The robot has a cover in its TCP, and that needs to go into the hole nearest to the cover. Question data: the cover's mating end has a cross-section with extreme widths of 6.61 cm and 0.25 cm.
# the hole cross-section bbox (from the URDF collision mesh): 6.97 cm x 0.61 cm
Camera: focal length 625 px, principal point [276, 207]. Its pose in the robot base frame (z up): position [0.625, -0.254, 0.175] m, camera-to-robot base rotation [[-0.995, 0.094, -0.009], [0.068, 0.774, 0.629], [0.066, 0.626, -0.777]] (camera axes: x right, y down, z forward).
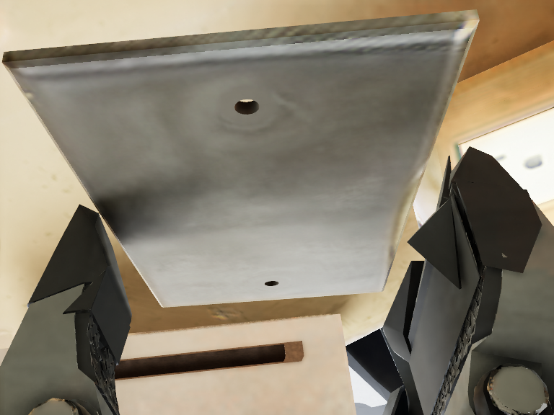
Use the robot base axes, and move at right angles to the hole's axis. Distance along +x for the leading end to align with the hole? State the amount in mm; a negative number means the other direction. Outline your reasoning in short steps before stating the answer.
Move right ≈ -32.6 mm, along [-0.97, -0.07, -0.22]
Move farther from the camera ≈ 3.9 mm, along [0.23, -0.29, -0.93]
x: -32.6 × -0.97 + 3.9 × 0.23 = 32.5 mm
Answer: 32.5
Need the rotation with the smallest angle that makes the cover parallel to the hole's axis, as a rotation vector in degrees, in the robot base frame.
[7, 0, 0]
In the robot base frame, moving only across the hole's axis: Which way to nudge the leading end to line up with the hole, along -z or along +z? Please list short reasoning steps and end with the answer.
Move right ≈ -32.6 mm, along [-0.97, -0.07, -0.22]
Move farther from the camera ≈ 3.9 mm, along [0.23, -0.29, -0.93]
z: -32.6 × -0.22 + 3.9 × -0.93 = 3.5 mm
Answer: +z
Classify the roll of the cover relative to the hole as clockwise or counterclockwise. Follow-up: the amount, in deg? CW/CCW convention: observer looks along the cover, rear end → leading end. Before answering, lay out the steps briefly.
Across its leading end, its midline runs from [161, 304] to [382, 289]
Matched to the hole, that would run from [161, 307] to [382, 285]
So it's rolled about 2° clockwise
Answer: Clockwise, 2°
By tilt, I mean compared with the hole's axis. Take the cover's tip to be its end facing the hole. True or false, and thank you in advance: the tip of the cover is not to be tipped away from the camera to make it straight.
True
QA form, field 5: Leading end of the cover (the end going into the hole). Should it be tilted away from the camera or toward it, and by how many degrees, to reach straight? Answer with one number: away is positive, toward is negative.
-7°
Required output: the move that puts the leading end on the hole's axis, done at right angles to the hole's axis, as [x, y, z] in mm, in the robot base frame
[32.7, 1.1, 3.4]
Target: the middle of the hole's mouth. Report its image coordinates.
[183, 363]
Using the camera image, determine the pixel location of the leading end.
[272, 296]
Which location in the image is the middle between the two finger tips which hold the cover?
[260, 210]
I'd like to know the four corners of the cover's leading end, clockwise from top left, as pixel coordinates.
[161, 300], [382, 285], [383, 293], [161, 308]
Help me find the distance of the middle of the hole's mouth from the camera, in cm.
22.2 cm
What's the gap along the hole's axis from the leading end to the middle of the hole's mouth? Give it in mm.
37.2 mm
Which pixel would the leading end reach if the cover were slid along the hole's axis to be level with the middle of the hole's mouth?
[277, 343]
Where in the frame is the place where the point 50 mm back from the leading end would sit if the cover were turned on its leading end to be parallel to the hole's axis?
[261, 201]
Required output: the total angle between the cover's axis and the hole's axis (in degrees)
7°
